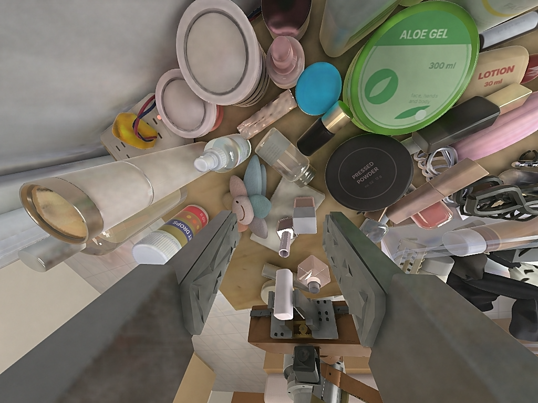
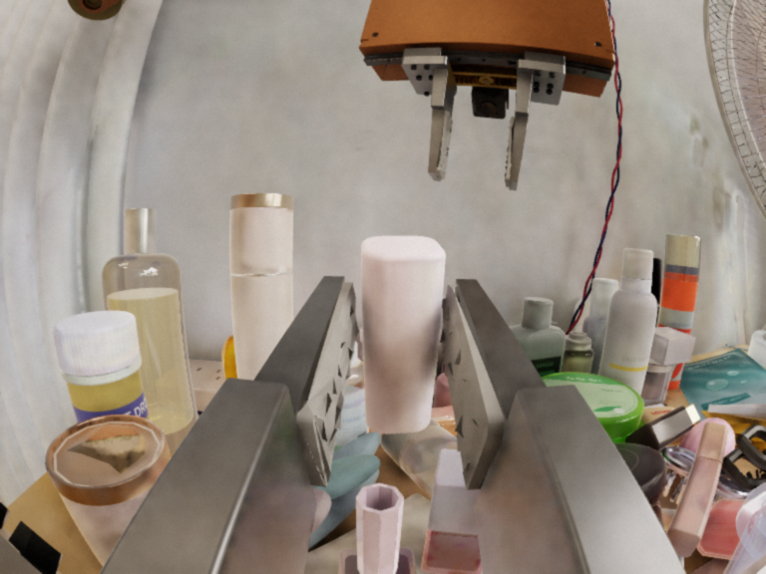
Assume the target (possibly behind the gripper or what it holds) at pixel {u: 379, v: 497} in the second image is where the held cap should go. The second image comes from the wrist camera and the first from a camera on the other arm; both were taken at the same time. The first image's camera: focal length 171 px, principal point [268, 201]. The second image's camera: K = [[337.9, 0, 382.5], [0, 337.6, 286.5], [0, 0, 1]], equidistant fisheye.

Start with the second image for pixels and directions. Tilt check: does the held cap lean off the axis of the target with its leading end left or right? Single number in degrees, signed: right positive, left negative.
+1
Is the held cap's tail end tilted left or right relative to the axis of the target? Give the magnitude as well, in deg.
Left, 1 degree
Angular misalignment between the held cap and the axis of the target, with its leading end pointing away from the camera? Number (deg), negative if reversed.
+14
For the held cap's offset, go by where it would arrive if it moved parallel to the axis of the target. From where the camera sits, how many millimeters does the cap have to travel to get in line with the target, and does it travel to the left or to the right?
3.7 mm, to the left
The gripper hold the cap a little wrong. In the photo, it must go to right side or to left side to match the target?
Left side
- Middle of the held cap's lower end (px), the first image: [284, 272]
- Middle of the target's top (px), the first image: [284, 253]
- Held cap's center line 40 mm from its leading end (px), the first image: [283, 312]
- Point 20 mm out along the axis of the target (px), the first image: [282, 265]
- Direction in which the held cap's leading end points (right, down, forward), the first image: [0.10, -0.63, 0.77]
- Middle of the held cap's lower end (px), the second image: [396, 411]
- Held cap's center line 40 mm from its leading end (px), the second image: [401, 260]
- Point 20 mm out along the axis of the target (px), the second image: [381, 445]
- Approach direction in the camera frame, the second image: [-0.02, 0.99, 0.14]
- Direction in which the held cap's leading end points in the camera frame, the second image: [0.00, 0.93, 0.37]
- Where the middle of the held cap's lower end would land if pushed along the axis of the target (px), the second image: [392, 498]
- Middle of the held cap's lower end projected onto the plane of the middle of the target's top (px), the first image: [286, 253]
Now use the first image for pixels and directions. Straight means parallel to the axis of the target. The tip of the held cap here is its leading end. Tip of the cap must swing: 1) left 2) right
2
